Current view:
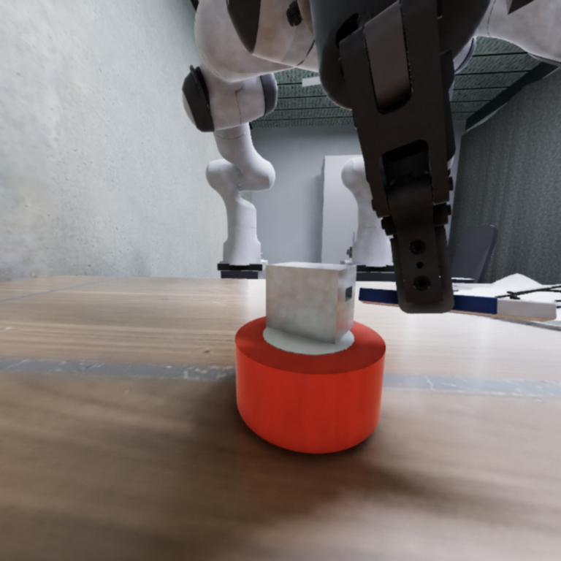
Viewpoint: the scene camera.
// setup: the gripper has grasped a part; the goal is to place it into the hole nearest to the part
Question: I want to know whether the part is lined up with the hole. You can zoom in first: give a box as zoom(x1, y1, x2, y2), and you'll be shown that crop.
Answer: zoom(330, 250, 430, 350)
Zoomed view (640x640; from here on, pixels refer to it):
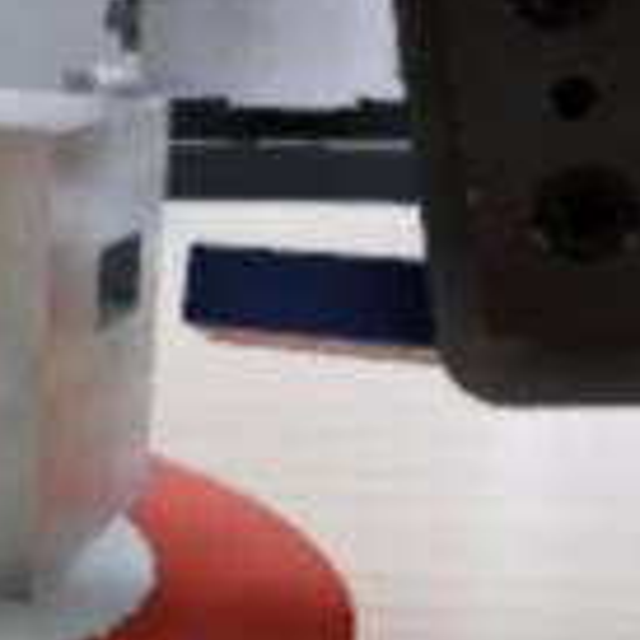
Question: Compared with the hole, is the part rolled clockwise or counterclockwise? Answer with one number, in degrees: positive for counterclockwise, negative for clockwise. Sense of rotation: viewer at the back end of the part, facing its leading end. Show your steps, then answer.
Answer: Across its leading end, its midline runs from [194, 332] to [203, 254]
Matched to the hole, that would run from [198, 332] to [200, 254]
So it's rolled about 21° clockwise
Final answer: -21
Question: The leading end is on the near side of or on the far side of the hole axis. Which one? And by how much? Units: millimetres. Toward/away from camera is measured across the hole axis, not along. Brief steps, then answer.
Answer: Leading end at [199, 293], hole at [119, 280]
Gap along the axis ≈ 7.8 mm
Pushed straight in, it lands at [114, 282]
Its miss has a component of 4.6 px to the near side
Scale that way ≈ 3.05 px/mm
Offset = 4.6 / 3.05 = 1.5 mm
Final answer: 1.5 mm to the near side
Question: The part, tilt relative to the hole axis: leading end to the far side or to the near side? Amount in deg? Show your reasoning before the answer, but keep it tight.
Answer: If it were straight, the part would be seen about 77° from end-on
It's seen about 77° from end-on
Its back end leans 77 - 77 = 0°
Final answer: 0°
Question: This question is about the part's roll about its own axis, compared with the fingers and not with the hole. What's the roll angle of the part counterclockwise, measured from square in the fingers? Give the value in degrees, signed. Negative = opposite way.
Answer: -18
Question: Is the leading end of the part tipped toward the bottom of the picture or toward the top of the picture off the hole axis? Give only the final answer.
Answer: Down
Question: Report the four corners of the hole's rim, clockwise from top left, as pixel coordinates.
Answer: [99, 248], [142, 228], [137, 308], [95, 335]
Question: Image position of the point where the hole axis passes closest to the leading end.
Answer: [203, 290]
